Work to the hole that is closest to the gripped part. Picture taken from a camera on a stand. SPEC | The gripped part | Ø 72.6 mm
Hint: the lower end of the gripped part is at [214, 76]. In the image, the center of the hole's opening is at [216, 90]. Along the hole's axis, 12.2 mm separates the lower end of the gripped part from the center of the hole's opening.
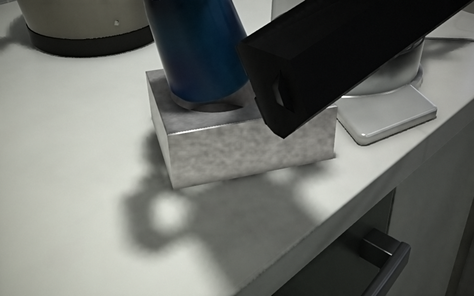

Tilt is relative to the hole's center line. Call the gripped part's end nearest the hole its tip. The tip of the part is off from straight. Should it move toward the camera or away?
toward
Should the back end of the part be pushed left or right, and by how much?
Right, 15°
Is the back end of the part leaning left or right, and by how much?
Left, 15°
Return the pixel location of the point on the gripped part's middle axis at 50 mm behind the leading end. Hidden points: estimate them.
[193, 21]
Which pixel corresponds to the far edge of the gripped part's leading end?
[212, 55]
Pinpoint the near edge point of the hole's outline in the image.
[217, 112]
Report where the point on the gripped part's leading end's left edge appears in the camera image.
[174, 87]
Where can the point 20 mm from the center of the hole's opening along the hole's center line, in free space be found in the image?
[214, 67]
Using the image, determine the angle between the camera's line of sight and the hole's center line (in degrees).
63°
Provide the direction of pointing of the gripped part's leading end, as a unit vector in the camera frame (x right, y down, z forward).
[0.28, 0.72, 0.63]
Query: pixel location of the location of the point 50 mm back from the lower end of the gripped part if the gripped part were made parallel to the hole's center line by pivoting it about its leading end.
[211, 15]
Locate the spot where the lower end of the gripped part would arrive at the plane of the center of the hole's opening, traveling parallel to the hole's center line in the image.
[215, 90]
